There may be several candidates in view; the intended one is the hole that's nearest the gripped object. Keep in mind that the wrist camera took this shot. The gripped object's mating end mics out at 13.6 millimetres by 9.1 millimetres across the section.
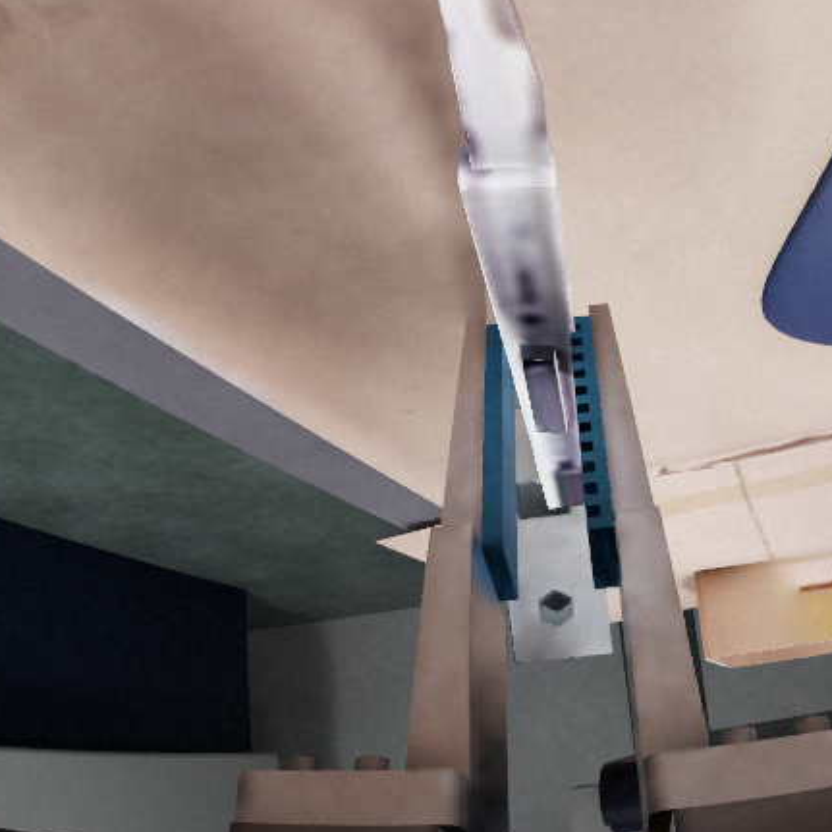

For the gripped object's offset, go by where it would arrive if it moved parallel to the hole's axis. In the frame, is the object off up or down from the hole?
up

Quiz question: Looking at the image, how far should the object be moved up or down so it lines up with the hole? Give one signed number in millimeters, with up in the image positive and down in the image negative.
-1.3 mm

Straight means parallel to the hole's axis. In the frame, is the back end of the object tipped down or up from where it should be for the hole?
up

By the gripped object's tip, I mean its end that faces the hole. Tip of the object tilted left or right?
Right

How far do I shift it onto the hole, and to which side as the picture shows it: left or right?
7.8 mm to the left
